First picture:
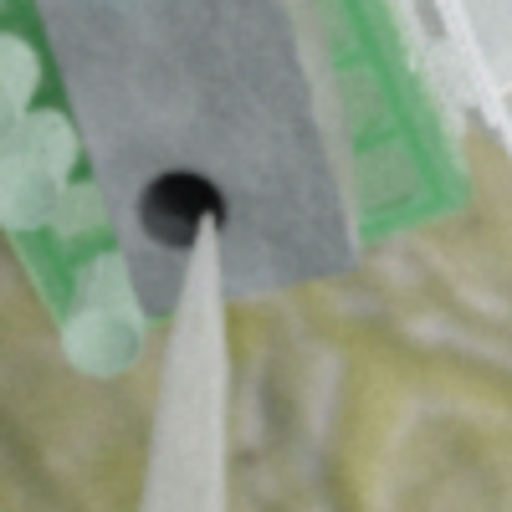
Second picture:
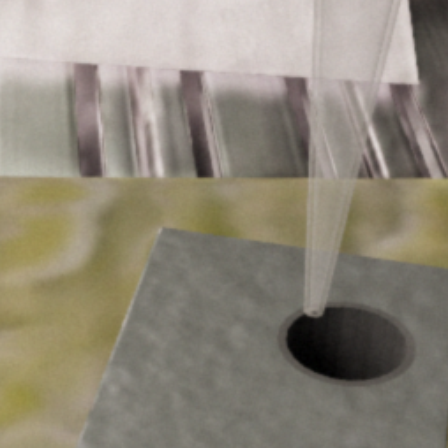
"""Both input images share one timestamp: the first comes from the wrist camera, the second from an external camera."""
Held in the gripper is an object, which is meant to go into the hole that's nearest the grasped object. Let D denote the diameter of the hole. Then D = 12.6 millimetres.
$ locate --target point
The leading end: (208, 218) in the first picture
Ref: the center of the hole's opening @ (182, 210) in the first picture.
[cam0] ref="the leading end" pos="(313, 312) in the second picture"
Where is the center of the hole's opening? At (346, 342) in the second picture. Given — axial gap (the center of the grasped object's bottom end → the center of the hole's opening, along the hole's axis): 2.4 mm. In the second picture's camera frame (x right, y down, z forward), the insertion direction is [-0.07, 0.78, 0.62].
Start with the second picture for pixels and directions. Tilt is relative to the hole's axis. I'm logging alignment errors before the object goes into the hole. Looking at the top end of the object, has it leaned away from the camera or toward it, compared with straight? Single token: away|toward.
away

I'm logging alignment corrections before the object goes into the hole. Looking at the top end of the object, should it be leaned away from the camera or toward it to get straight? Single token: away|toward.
toward

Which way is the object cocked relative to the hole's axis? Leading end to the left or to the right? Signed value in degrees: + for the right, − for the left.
-1

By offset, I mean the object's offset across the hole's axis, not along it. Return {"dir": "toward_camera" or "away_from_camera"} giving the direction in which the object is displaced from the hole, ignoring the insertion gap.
{"dir": "away_from_camera"}

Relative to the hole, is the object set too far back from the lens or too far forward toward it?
Too far back from the lens, 1.4 mm.
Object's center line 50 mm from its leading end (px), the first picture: (190, 432)
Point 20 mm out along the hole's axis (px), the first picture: (171, 269)
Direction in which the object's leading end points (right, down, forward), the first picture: [0.12, -0.50, 0.86]
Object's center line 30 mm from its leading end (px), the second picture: (351, 38)
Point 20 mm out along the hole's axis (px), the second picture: (367, 179)
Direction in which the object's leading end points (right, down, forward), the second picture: [-0.11, 0.85, 0.52]
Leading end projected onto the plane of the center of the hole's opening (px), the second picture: (311, 330)
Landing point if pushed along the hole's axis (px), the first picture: (209, 211)

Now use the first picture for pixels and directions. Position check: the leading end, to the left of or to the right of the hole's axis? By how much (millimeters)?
Right, 4.0 mm
